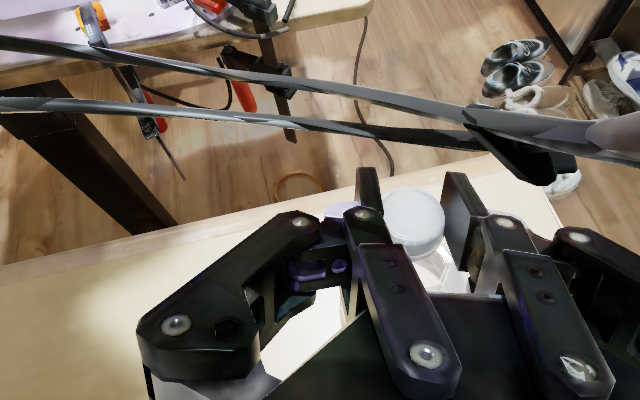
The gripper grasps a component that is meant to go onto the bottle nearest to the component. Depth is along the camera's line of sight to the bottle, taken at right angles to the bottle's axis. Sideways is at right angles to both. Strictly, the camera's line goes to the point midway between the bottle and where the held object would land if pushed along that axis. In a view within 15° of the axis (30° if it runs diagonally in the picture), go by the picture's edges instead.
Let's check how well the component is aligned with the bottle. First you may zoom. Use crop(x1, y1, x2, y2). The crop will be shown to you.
crop(300, 150, 510, 360)
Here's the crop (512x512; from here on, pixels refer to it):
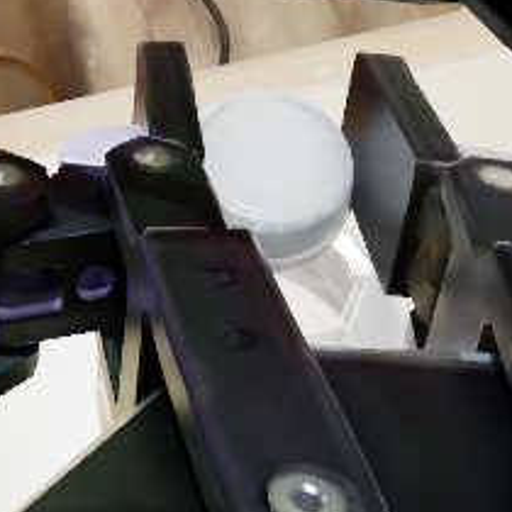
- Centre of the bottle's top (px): (289, 273)
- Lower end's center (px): (255, 191)
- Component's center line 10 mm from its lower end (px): (267, 159)
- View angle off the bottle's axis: 20.9 deg
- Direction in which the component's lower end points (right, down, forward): [-0.01, 0.56, 0.83]
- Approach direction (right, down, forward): [0.07, 0.46, 0.89]
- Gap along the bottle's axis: 4.2 mm
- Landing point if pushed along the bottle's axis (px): (253, 201)
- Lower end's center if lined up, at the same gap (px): (292, 264)
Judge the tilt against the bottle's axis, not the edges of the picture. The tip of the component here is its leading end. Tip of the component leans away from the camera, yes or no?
No
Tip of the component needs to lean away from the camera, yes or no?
Yes
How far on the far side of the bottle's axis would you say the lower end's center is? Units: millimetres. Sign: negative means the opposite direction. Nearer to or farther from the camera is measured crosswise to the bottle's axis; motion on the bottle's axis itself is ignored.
9.9
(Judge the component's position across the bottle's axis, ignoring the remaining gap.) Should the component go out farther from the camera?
No
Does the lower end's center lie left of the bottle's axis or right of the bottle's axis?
Left
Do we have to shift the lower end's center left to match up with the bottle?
No
